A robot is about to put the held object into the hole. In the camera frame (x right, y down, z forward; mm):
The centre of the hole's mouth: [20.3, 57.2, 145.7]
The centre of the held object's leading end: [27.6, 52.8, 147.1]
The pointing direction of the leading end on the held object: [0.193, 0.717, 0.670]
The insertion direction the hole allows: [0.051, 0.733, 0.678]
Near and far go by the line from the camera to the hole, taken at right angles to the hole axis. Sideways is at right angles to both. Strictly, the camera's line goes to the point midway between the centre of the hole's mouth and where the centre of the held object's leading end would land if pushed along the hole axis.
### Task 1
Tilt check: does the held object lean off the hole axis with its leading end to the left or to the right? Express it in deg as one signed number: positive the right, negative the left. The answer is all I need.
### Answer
+8
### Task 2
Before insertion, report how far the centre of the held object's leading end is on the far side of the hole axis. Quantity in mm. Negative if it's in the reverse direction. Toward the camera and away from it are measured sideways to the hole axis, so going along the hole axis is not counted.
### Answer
+5.6
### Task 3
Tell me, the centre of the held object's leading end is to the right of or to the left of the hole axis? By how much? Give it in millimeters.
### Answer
6.3 mm right
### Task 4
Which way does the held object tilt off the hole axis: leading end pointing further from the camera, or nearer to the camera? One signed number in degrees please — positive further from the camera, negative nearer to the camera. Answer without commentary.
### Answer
+2
